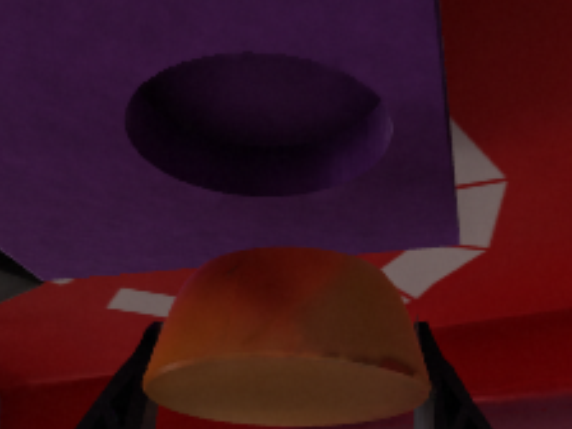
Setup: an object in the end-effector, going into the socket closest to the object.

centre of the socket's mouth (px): x=260, y=135
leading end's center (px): x=291, y=286
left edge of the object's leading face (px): x=185, y=283
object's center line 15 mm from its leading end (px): x=288, y=386
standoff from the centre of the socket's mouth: 20.4 mm
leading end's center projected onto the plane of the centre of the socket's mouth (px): x=292, y=166
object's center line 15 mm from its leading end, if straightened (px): x=290, y=385

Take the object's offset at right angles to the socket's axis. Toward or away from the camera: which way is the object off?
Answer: Away from the camera

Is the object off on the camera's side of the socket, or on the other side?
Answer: the other side
